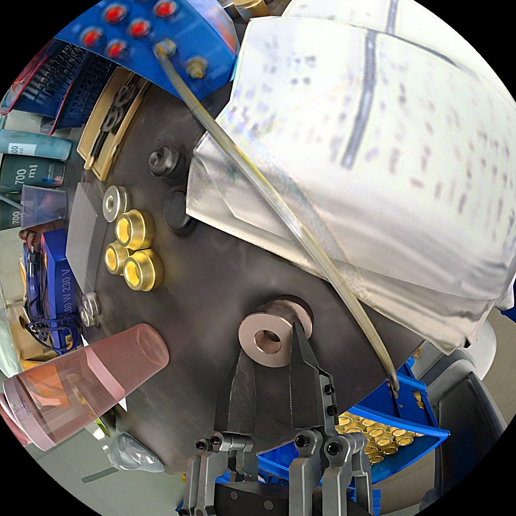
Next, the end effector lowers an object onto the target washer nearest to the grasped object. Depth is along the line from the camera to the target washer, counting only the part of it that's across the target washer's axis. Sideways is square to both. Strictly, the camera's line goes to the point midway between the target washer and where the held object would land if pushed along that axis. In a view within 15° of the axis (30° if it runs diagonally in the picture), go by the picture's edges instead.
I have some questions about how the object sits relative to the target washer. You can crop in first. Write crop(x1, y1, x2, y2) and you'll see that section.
crop(240, 250, 350, 360)
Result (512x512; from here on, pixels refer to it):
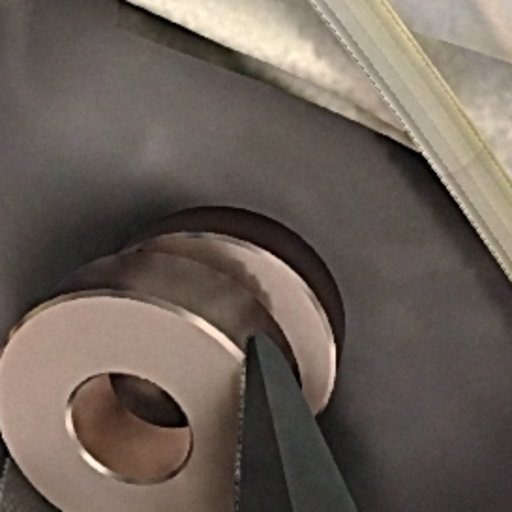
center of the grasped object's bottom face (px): [162, 379]
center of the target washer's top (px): [202, 357]
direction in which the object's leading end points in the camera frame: [0.40, -0.18, 0.90]
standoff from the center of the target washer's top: 10 mm
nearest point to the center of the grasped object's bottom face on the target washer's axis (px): [183, 390]
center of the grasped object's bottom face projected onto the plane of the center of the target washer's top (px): [182, 347]
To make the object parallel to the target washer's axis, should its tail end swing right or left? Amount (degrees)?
right, 1°
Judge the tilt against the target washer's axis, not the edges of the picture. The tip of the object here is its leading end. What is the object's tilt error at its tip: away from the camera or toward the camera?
The tip is off by 3° toward the camera.
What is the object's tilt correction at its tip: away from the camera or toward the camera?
The tip needs 3° away from the camera.
